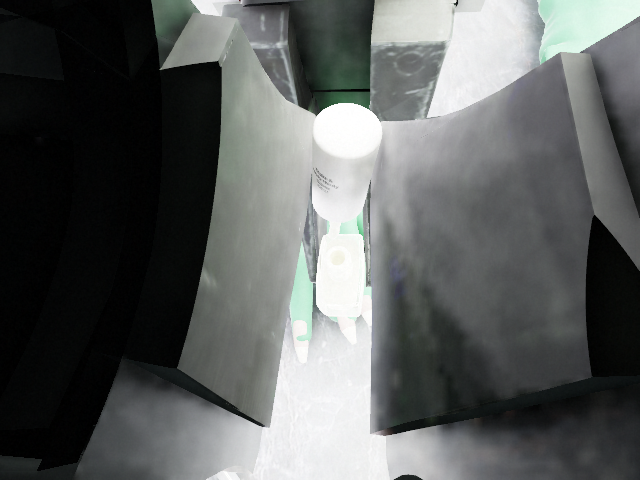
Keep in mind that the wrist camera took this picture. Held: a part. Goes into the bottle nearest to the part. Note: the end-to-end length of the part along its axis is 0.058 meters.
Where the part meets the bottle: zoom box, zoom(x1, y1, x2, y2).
zoom(280, 170, 390, 280)
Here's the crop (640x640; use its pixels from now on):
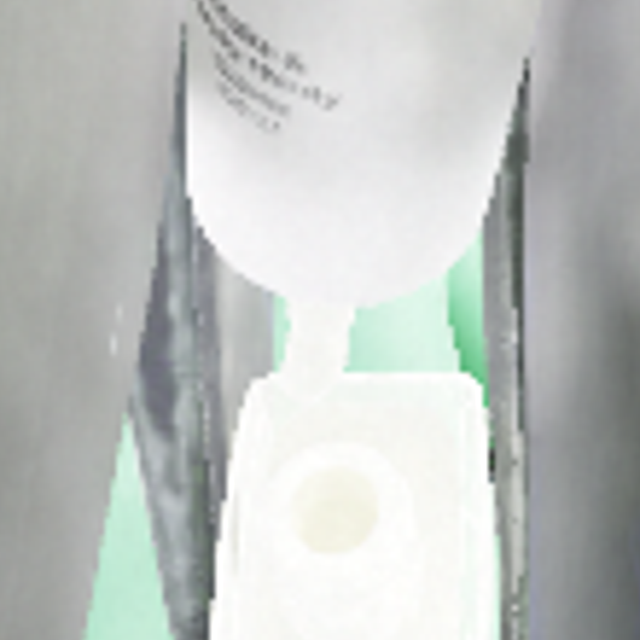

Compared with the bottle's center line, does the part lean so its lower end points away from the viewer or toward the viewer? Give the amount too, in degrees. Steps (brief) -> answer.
Lower end at (310, 388)
30 mm back along its center line: (342, 142)
If it were straight, that would be at (262, 137)
The difference has a component of 17.0 px toward the viewer
At about 17.1 px/mm, that's 17.0 / 17.1 = 1.0 mm
Its top leans asin(1.0 / 30) = 2° that way, so its lower end points away from the viewer
Final answer: away, 2°

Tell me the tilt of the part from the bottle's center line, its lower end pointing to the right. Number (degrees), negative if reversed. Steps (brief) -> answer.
Lower end at (310, 388)
30 mm back along its center line: (342, 142)
If it were straight, that would be at (262, 137)
The difference has a component of 78.1 px to the right
At about 20.04 px/mm, that's 78.1 / 20.04 = 3.9 mm
Its top leans asin(3.9 / 30) = 7° that way, so its lower end points to the left
Final answer: -7

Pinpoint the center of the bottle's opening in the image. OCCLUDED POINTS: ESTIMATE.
(333, 508)

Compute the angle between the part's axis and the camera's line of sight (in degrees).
24°

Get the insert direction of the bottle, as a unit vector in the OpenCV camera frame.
[0.11, 0.41, 0.90]

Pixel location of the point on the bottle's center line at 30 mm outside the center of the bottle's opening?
(297, 322)

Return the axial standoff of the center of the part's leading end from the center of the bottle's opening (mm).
21.4 mm

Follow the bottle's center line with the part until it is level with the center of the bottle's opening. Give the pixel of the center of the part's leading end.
(334, 512)

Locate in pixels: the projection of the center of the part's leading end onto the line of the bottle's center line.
(309, 383)

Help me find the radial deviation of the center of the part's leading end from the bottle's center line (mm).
0.4 mm
